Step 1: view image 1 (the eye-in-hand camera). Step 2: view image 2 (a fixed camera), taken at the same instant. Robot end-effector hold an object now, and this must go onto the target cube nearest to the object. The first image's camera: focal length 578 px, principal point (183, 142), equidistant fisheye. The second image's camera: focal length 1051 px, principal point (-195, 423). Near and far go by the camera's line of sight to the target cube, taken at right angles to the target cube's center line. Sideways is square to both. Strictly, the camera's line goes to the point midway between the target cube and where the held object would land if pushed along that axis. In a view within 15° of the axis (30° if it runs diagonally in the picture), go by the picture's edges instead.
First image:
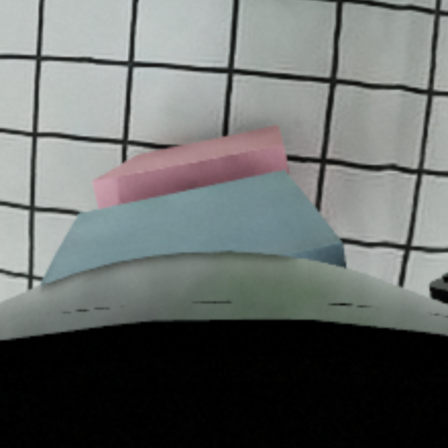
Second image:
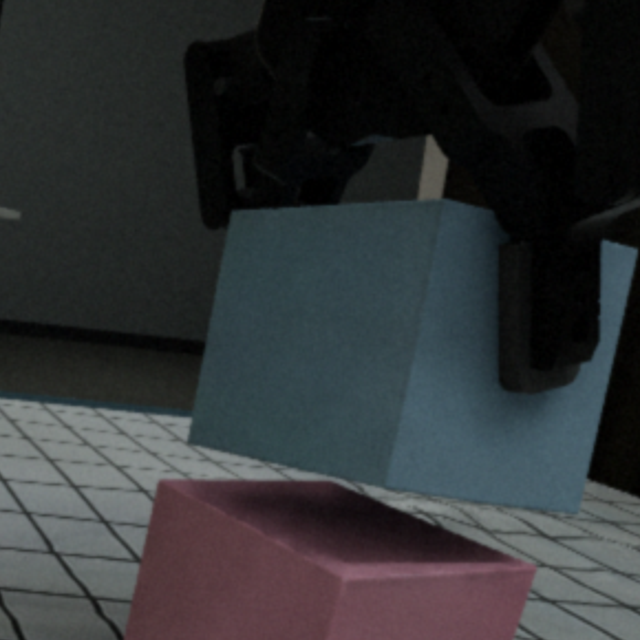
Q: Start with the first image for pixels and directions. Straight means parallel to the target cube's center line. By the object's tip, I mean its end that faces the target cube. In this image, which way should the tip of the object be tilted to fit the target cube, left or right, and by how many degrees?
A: Right, 9 degrees
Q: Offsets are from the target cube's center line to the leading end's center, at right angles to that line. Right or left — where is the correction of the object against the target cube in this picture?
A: Left
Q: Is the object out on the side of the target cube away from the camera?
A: Yes
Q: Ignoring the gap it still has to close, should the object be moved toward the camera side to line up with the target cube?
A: Yes
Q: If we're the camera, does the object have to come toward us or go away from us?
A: toward us
